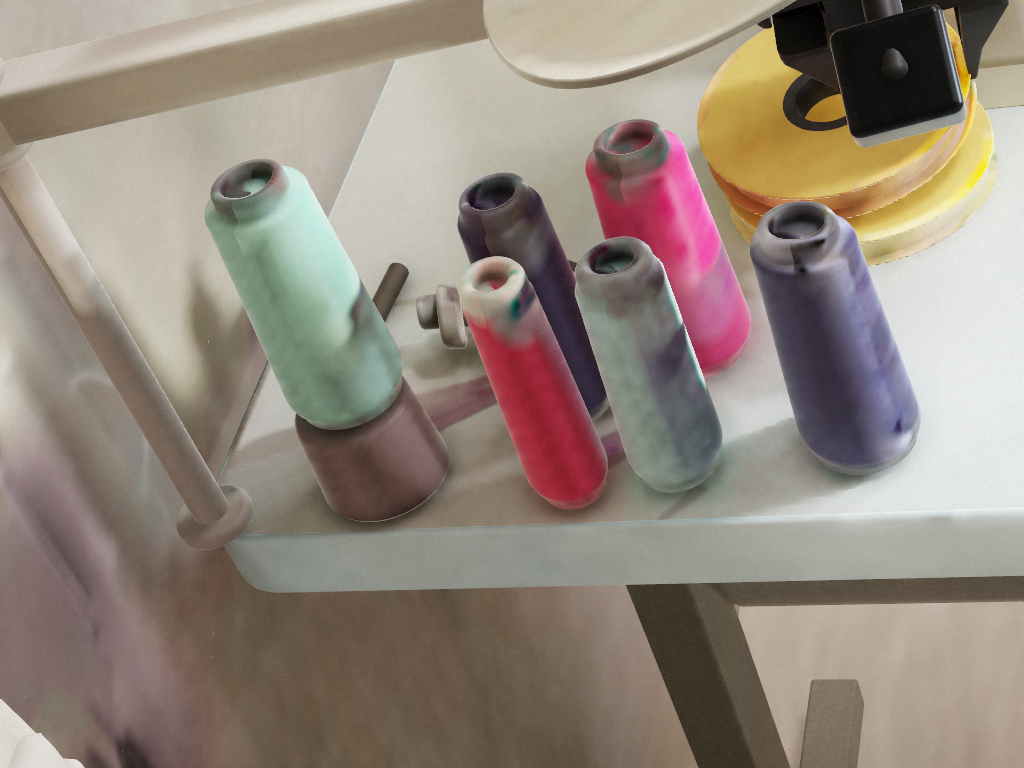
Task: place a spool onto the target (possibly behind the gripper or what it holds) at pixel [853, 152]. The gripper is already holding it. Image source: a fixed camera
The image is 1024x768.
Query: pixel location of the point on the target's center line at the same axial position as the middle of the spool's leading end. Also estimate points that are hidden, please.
[848, 127]

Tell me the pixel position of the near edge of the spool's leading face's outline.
[861, 216]

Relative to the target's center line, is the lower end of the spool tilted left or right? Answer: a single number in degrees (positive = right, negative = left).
4

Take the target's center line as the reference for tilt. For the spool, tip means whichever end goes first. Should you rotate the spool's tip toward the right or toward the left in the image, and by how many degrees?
Toward the left, 4°

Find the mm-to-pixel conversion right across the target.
2.3

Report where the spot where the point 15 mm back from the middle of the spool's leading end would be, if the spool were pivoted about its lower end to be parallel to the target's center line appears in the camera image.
[832, 93]

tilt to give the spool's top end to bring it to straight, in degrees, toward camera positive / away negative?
-7°

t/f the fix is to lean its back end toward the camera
false

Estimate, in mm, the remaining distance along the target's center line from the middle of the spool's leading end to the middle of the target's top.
14.0 mm

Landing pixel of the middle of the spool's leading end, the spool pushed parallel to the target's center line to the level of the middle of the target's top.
[844, 144]

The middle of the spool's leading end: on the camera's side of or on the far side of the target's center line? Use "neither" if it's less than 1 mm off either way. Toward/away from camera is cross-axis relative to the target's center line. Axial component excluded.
Far side

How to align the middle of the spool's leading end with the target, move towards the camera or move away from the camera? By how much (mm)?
Towards, 7.1 mm

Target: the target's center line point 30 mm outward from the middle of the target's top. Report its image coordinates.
[841, 98]

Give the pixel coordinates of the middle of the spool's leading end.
[838, 120]
